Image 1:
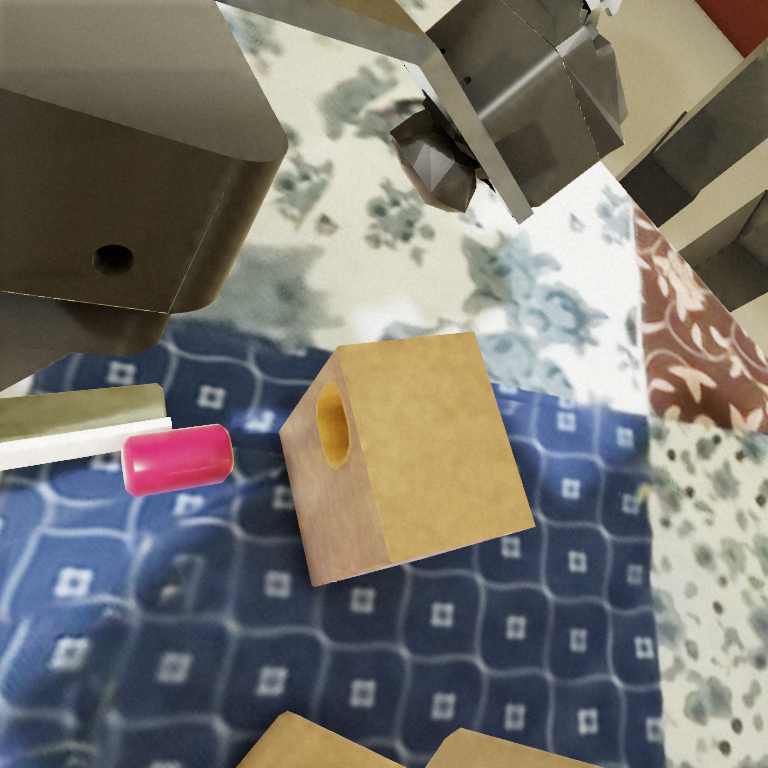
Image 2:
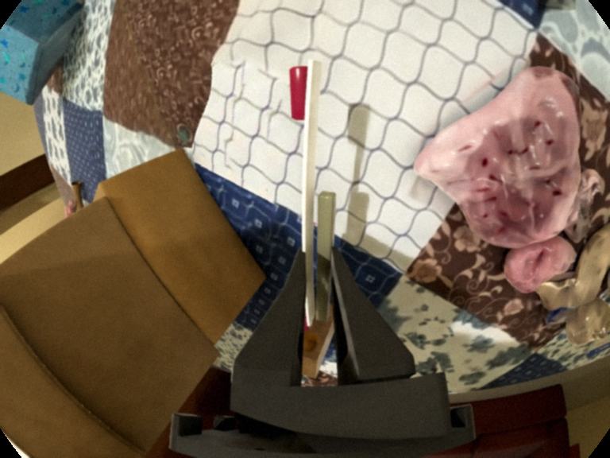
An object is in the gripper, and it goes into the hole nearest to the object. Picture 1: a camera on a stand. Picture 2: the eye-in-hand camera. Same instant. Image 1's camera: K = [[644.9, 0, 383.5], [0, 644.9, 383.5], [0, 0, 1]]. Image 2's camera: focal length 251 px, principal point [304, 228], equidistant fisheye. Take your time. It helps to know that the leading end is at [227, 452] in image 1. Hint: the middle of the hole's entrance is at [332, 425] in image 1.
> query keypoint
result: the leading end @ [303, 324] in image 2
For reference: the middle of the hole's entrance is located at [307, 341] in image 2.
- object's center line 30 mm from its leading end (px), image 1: [68, 474]
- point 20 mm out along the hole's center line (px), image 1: [244, 439]
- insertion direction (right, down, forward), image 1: [0.91, -0.12, 0.40]
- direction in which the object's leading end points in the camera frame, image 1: [0.89, -0.09, 0.45]
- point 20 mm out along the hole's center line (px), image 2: [307, 327]
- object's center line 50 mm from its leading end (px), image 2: [302, 279]
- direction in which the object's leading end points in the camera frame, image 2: [0.01, 0.83, 0.56]
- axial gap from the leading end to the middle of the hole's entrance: 24.3 mm
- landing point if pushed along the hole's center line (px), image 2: [304, 342]
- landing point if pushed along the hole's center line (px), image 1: [336, 434]
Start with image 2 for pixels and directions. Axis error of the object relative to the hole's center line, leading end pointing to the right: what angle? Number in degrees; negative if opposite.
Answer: 0
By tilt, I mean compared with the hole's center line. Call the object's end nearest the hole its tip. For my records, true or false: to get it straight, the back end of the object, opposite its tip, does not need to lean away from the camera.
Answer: False
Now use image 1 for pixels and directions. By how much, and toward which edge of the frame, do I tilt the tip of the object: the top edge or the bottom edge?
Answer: 2° toward the top edge
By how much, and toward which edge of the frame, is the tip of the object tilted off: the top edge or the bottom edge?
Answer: 2° toward the bottom edge
